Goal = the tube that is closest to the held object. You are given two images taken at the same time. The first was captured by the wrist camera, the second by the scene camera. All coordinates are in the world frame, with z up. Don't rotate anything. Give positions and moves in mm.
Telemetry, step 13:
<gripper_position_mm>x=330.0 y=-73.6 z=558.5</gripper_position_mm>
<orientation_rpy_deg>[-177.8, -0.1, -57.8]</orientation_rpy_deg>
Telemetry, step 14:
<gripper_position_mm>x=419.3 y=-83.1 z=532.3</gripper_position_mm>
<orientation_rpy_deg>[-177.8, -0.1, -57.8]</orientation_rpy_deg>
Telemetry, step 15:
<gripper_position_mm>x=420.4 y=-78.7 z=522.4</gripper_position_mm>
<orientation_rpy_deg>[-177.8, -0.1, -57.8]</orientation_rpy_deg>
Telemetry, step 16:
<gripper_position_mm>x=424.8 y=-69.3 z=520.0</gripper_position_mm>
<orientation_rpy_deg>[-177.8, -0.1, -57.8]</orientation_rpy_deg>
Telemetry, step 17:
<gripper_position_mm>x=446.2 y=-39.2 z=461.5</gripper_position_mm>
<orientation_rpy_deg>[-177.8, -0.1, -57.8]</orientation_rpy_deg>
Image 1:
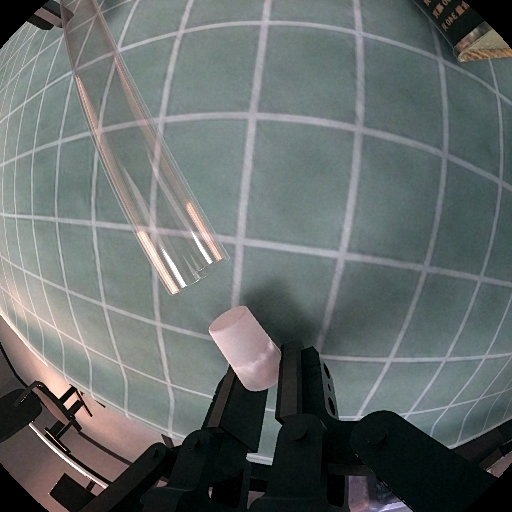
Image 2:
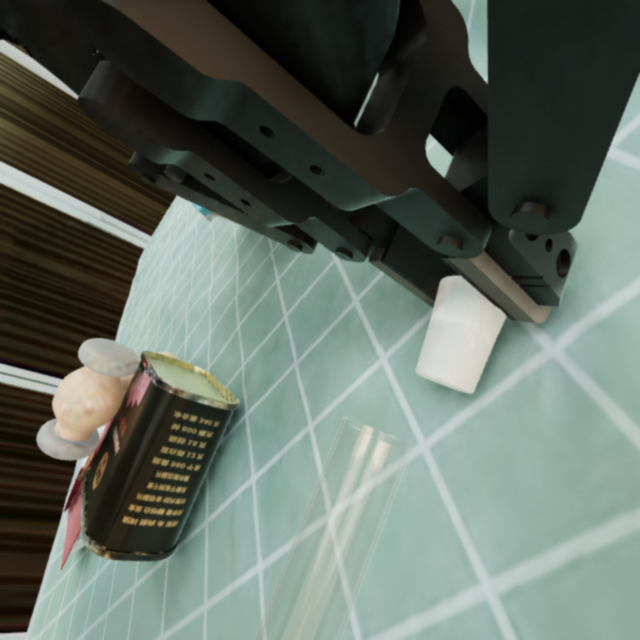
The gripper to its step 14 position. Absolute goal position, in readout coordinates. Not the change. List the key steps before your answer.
Now at x=446.2 y=-39.2 z=461.5
Move by x=-26.9 y=-43.9 z=70.8
x: 446.2 - 26.9 = 419.3
y: -39.2 - 43.9 = -83.1
z: 461.5 + 70.8 = 532.3
Final answer: x=419.3 y=-83.1 z=532.3

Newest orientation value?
[-177.8, -0.1, -57.8]
